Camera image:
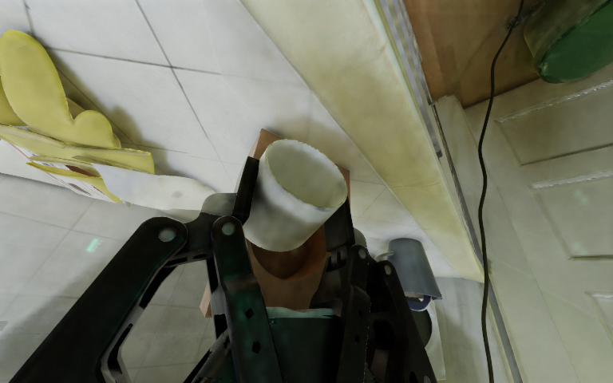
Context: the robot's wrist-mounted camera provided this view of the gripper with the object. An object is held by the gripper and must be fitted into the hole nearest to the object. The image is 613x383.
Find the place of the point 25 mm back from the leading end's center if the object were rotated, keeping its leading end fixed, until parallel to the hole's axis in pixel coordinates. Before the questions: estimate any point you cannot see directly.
(289, 205)
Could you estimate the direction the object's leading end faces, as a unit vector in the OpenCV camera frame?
[-0.50, 0.55, 0.67]
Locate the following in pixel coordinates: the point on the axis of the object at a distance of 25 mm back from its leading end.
(289, 197)
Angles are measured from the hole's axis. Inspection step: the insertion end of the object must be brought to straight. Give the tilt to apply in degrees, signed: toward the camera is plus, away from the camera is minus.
-7°
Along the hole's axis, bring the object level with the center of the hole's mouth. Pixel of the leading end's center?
(271, 217)
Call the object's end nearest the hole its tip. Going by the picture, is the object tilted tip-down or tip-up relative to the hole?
tip-down
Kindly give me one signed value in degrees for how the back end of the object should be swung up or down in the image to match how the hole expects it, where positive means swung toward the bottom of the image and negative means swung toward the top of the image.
+10°
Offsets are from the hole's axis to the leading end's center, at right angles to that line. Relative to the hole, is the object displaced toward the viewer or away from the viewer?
Toward the viewer
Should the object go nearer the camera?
No
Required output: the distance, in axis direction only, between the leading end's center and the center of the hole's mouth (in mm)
6.9
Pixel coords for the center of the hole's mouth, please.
(292, 237)
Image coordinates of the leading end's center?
(274, 215)
